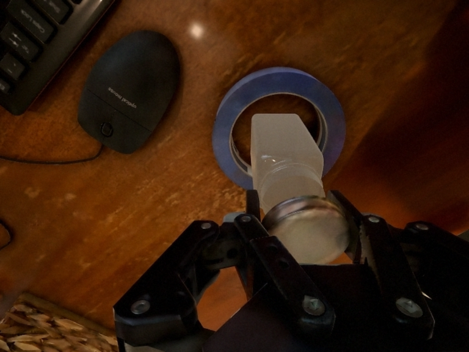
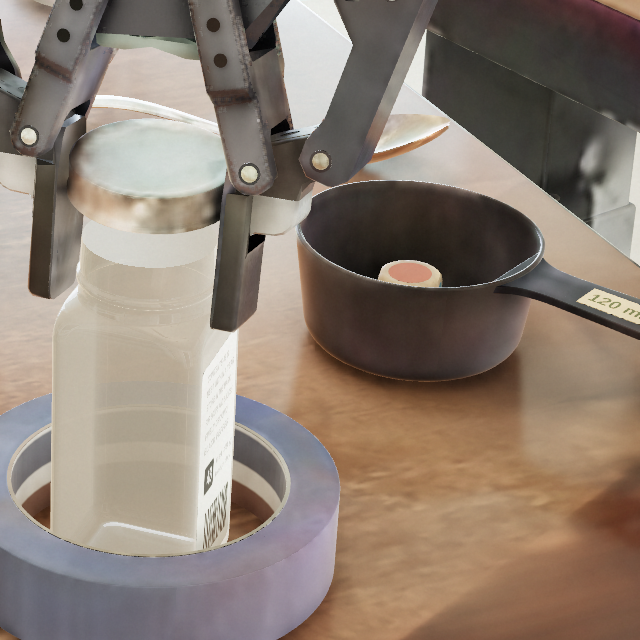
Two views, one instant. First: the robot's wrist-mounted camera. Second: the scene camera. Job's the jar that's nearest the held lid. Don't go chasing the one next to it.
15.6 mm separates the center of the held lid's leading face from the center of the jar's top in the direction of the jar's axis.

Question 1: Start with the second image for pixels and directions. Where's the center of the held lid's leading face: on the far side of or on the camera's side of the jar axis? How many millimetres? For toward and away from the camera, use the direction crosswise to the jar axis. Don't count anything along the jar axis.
Camera's side, 5.4 mm
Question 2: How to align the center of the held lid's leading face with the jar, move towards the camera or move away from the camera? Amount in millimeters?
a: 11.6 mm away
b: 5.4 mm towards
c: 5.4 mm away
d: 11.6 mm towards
c
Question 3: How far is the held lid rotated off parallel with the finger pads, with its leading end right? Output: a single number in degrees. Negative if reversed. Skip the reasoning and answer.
-2
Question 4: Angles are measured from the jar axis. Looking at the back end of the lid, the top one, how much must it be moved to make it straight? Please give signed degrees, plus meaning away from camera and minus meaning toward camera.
+4°
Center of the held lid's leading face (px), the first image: x=301, y=227
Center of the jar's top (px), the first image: x=293, y=202
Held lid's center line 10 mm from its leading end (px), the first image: x=306, y=242
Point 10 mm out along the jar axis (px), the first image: x=296, y=213
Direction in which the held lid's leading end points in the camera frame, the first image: [-0.01, -0.56, 0.83]
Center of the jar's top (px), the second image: x=149, y=236
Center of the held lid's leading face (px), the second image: x=152, y=192
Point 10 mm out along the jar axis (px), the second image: x=150, y=202
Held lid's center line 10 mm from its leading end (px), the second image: x=154, y=159
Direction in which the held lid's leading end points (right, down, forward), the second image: [-0.07, 0.84, 0.53]
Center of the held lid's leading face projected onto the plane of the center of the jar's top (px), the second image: x=151, y=245
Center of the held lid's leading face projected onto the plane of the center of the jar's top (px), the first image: x=296, y=209
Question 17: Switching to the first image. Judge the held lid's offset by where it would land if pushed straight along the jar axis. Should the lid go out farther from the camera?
No
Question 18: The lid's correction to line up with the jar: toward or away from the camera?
Toward
